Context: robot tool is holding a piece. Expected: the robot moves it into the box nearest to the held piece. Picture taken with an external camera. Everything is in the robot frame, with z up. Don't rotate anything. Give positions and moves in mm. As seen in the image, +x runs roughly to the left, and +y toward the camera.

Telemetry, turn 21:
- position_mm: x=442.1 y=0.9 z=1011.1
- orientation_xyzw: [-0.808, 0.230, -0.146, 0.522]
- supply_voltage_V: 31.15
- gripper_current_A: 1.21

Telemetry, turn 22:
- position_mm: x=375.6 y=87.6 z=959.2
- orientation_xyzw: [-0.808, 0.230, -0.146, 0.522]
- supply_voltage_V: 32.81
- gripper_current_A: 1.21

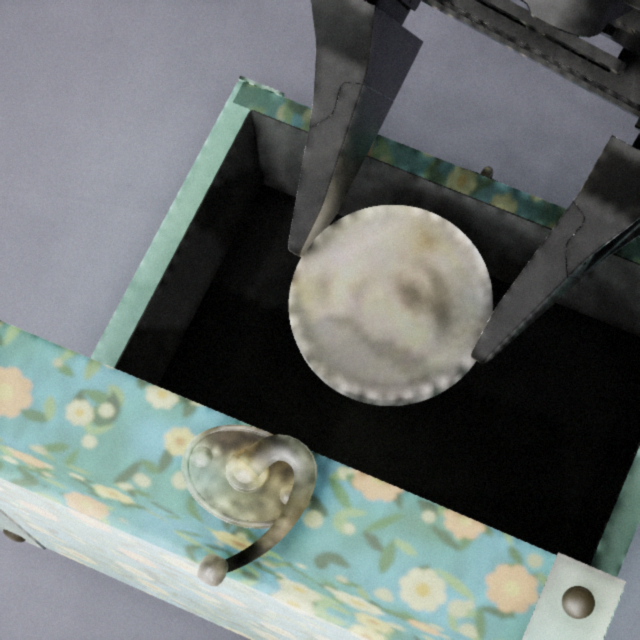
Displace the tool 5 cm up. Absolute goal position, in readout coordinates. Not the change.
x=375.6 y=87.6 z=1009.2

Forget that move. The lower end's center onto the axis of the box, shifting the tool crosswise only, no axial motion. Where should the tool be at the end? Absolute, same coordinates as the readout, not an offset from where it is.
x=373.1 y=96.5 z=959.2

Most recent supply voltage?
32.81 V
